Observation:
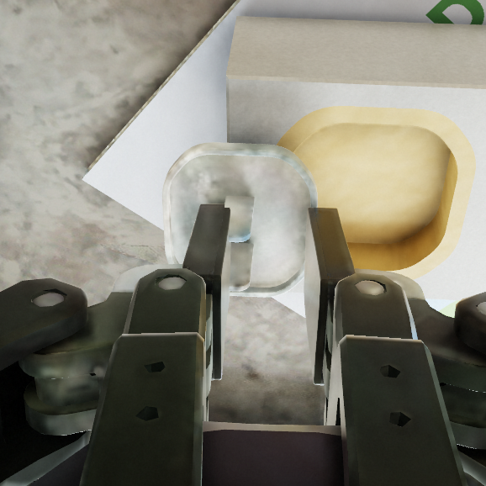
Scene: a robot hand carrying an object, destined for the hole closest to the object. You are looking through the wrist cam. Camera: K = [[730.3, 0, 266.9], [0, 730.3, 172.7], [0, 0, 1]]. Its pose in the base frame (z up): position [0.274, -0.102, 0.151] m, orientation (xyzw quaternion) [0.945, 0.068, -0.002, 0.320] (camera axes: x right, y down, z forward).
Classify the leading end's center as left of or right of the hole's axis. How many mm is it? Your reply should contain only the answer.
29.5 mm left

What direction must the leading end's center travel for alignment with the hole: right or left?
right

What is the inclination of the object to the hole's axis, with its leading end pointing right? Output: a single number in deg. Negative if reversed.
-1

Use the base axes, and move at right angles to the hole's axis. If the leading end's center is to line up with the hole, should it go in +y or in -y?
+y

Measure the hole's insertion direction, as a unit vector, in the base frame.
[0.00, 0.00, -1.00]

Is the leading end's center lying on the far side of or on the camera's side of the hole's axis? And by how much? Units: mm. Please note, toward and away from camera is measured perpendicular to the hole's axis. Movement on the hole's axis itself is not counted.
3.5 mm to the camera's side

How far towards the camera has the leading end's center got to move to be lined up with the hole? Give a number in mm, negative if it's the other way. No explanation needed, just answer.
-3.5

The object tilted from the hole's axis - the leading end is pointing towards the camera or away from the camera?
away

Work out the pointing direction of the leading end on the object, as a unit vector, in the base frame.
[0.00, -0.13, -0.99]
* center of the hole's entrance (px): [367, 202]
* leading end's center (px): [240, 219]
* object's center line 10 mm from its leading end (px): [237, 245]
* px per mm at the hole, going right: 4.2
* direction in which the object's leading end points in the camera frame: [0.03, -0.50, 0.87]
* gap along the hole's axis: 10.6 mm
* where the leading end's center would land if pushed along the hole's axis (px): [243, 189]
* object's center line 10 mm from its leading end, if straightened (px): [236, 249]
